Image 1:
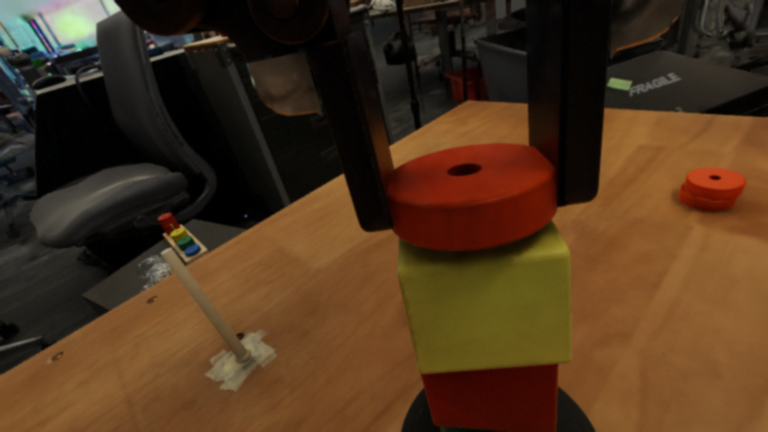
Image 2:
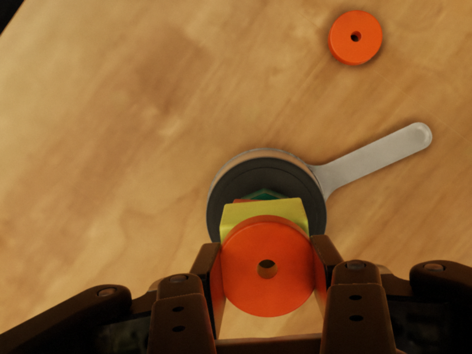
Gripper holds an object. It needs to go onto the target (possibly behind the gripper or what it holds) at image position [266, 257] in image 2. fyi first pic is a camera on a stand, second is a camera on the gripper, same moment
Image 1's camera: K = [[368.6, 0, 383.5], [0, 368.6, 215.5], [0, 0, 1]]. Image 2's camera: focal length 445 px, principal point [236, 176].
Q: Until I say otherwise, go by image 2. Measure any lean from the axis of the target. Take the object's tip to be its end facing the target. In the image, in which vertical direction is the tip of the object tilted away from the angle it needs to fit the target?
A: Up

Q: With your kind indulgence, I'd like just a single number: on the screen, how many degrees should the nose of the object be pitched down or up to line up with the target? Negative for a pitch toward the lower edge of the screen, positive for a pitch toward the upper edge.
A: -8°

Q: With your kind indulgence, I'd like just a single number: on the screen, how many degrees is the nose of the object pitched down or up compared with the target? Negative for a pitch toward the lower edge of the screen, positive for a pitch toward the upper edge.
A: +8°
